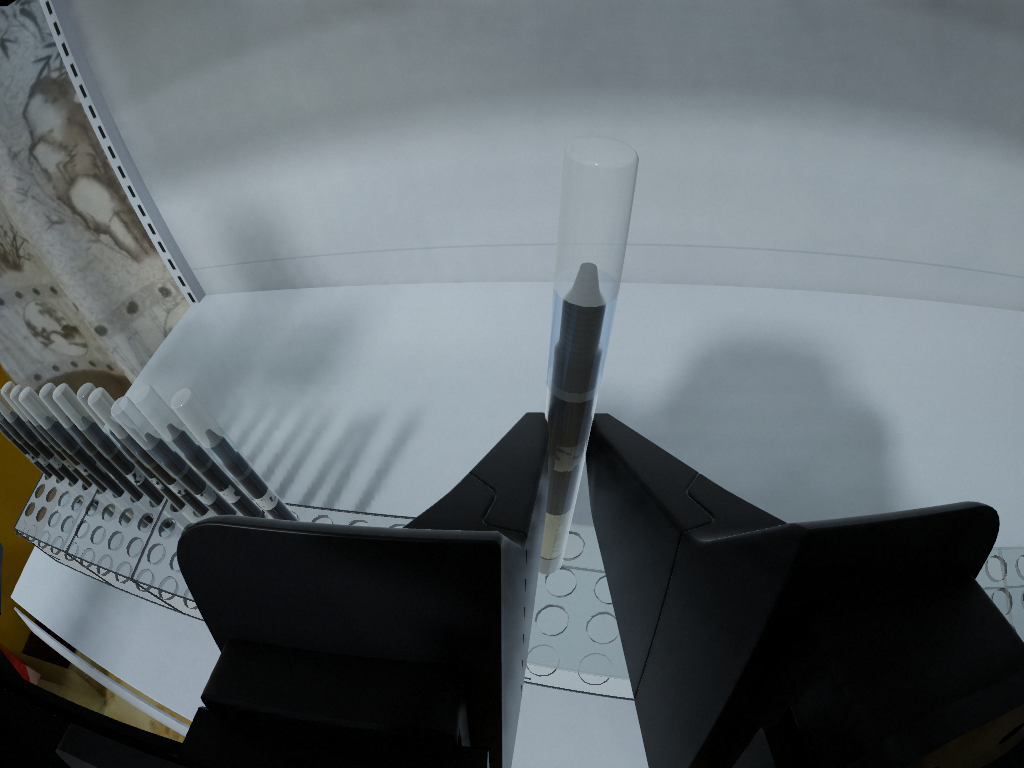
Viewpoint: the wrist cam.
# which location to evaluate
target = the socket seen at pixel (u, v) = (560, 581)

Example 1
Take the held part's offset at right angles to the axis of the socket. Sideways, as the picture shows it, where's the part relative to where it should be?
Too far left

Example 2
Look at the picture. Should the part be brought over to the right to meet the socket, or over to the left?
right

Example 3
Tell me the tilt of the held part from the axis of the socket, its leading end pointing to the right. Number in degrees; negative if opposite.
-10

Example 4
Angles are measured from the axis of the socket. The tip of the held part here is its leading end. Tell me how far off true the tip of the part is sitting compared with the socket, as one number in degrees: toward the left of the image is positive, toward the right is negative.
10°

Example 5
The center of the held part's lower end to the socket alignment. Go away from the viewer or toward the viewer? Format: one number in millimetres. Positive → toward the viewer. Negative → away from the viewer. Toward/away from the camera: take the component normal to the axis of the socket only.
-5.2

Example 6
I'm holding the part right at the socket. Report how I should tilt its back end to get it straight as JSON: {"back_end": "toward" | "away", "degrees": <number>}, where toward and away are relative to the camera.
{"back_end": "away", "degrees": 4}

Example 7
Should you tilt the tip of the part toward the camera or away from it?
toward

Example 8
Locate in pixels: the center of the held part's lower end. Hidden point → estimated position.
[546, 562]

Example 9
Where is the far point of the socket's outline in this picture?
[556, 567]

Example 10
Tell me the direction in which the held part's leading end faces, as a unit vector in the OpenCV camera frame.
[0.00, 0.66, 0.75]

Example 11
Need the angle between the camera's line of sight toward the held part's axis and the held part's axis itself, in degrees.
22 degrees

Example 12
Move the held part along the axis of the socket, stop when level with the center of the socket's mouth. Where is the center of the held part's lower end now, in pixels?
[556, 595]

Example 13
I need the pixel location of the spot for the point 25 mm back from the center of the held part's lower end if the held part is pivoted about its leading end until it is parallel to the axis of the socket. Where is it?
[536, 527]
